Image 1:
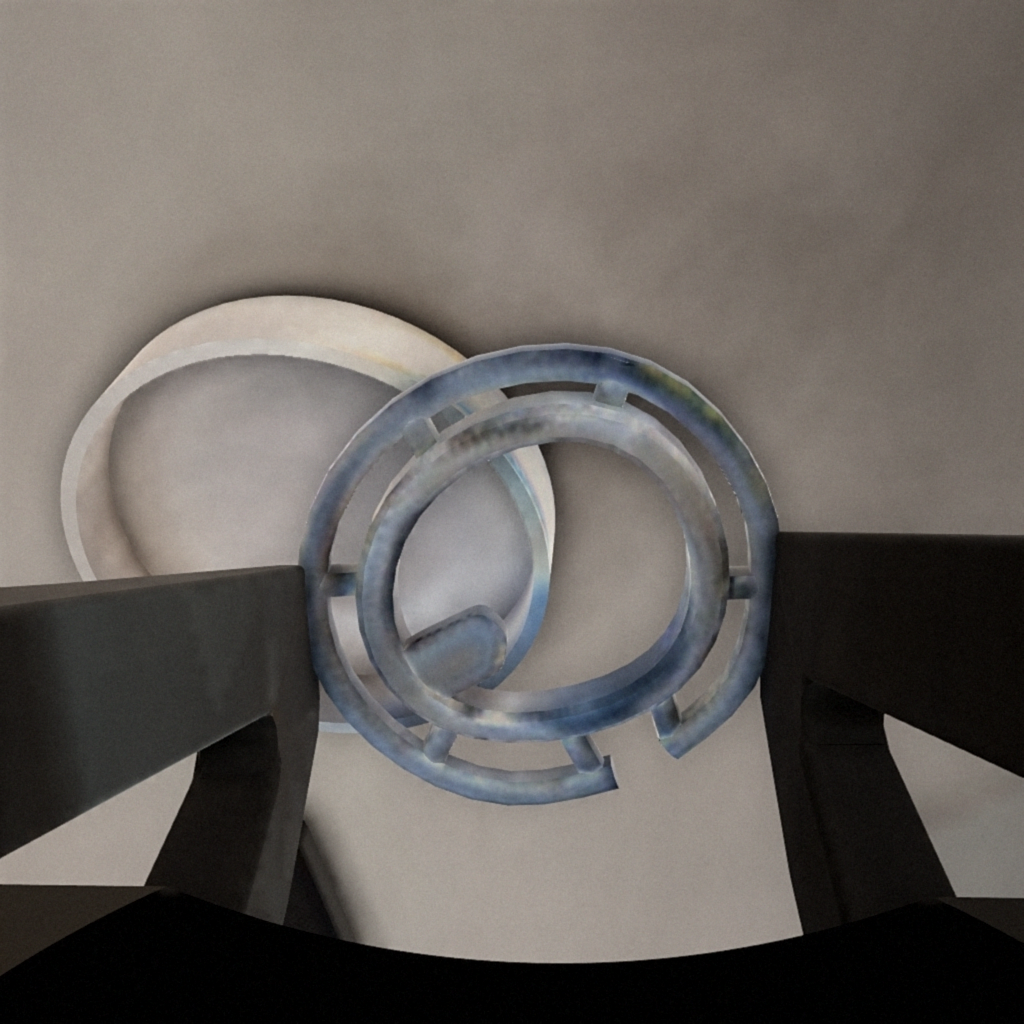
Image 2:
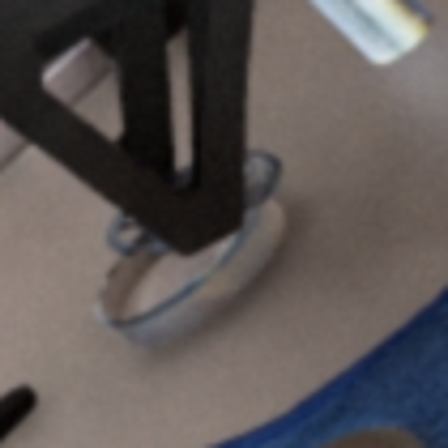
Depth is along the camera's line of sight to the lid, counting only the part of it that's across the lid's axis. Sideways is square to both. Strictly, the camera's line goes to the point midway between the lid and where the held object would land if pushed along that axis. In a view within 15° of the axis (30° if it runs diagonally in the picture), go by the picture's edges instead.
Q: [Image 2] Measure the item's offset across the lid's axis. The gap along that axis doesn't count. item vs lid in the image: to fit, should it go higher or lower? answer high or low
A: low
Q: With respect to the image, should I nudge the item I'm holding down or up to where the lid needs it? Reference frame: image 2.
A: down
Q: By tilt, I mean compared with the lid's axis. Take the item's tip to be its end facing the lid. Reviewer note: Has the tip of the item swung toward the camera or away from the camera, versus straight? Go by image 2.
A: The tip has swung 5° away from the camera.
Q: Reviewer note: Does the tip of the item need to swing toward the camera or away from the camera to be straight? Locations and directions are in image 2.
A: The tip needs to swing 5° toward the camera.
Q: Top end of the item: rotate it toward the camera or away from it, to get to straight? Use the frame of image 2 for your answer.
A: Away
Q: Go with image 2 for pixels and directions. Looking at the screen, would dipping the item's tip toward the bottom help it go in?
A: No
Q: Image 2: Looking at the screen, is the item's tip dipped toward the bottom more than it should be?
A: Yes
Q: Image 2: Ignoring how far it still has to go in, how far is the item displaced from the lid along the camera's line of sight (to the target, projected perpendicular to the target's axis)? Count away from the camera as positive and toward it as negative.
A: -24.8 mm
